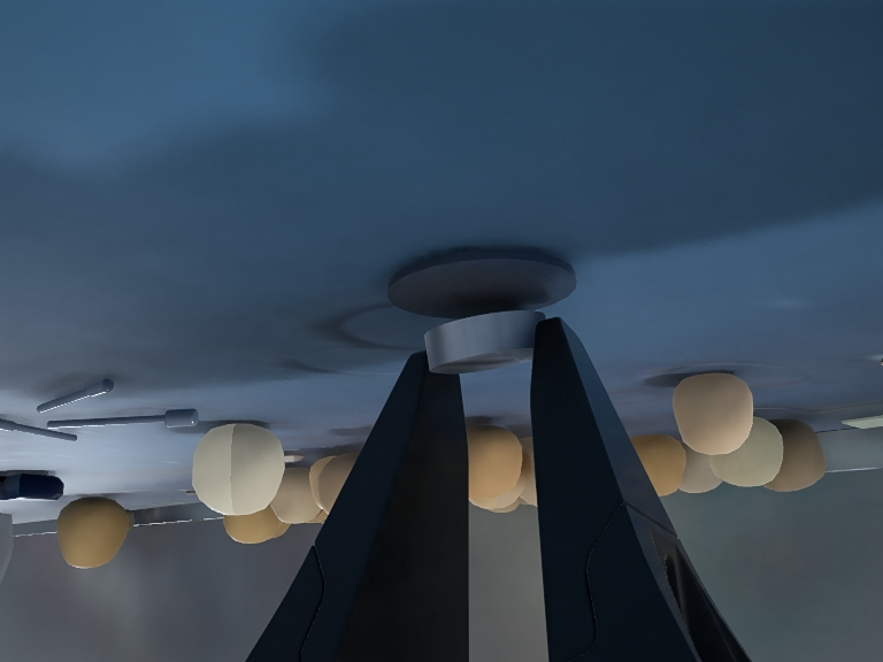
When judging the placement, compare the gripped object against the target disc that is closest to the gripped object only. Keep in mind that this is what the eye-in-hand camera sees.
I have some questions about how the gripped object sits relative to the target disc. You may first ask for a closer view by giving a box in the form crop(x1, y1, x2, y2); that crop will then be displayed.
crop(260, 150, 580, 470)
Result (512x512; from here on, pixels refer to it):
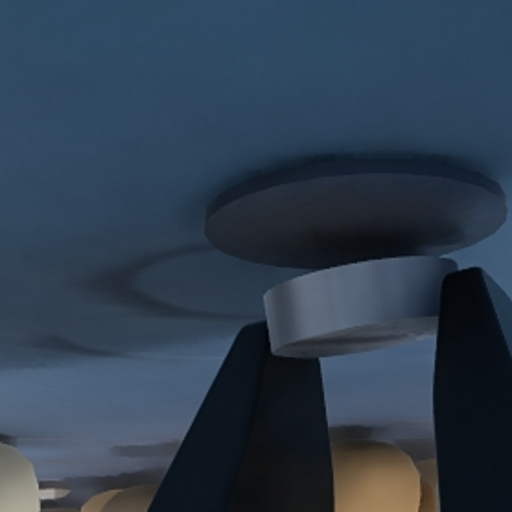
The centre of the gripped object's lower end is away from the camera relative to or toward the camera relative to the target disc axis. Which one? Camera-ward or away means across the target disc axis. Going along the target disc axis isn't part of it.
Away
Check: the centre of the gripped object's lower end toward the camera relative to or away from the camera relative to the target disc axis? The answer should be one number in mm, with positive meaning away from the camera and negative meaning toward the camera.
5
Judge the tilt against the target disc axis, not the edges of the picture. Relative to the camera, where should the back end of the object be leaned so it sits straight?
Toward the camera
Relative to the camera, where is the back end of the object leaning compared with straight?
Away from the camera
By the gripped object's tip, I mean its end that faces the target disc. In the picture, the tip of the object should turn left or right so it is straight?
right
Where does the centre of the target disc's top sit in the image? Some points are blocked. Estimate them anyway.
(355, 227)
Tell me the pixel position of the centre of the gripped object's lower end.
(360, 282)
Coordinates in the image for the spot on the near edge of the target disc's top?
(351, 174)
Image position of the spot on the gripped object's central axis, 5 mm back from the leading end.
(368, 329)
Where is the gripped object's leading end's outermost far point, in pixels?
(360, 298)
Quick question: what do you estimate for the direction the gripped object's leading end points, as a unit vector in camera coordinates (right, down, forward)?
[-0.16, -0.97, 0.19]
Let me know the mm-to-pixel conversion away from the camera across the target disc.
3.1
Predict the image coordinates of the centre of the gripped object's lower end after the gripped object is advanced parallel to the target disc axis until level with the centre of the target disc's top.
(357, 241)
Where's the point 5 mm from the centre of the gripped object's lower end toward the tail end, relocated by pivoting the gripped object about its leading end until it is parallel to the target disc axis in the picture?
(363, 329)
